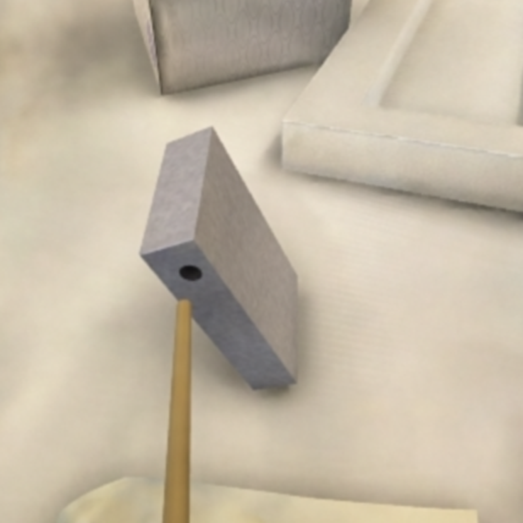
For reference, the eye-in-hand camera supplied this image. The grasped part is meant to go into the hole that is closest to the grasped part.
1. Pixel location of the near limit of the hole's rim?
[191, 265]

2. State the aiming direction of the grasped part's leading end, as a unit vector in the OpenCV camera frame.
[-0.01, -0.66, 0.75]

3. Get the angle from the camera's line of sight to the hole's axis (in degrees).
50 degrees

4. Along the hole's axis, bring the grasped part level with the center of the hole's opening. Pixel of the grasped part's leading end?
[188, 281]

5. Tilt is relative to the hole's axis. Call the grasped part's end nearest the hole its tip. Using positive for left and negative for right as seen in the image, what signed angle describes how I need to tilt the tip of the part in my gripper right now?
-5°

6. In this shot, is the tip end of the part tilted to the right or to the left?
It's tilted to the left.

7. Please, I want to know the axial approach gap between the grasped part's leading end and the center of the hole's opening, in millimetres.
7.7 mm

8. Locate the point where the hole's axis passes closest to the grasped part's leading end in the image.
[186, 296]

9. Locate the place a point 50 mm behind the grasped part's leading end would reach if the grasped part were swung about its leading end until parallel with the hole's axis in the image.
[150, 510]

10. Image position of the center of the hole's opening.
[190, 273]

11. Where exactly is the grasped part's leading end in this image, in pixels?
[184, 304]

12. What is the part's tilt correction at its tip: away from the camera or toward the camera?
The tip needs 10° toward the camera.

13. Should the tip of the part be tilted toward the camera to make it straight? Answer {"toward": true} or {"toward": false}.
{"toward": true}

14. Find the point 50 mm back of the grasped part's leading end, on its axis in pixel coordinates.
[177, 494]

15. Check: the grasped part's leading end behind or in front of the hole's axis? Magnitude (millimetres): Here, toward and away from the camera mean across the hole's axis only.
Behind, 3.3 mm

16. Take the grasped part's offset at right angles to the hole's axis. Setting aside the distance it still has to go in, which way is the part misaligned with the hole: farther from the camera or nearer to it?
Farther
